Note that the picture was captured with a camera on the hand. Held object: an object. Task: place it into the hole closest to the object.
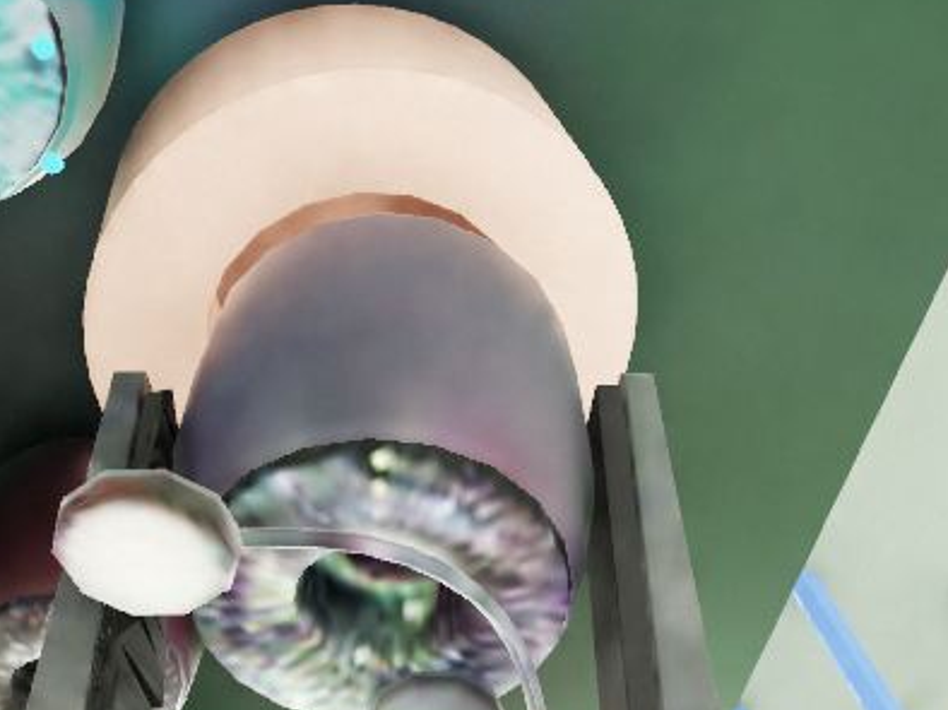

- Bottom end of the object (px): (389, 359)
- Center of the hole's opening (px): (368, 342)
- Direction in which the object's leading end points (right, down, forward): [0.01, -0.57, 0.82]
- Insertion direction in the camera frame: [-0.13, -0.50, 0.85]
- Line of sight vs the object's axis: 35°
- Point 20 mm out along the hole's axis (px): (381, 409)
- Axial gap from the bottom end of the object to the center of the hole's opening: 21.4 mm
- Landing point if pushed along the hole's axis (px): (375, 291)
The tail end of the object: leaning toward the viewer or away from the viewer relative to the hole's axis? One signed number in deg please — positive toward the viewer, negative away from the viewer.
-3
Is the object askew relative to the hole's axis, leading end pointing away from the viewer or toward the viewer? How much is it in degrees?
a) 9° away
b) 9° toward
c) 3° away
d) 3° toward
d
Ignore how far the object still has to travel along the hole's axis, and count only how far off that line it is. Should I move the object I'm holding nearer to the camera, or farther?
I should move it farther.
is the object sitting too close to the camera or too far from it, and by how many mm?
too close to the camera, 9.2 mm
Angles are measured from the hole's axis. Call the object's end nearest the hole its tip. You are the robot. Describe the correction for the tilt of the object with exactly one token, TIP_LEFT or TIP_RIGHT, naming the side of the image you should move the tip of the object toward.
TIP_LEFT
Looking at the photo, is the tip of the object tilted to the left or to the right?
To the right.
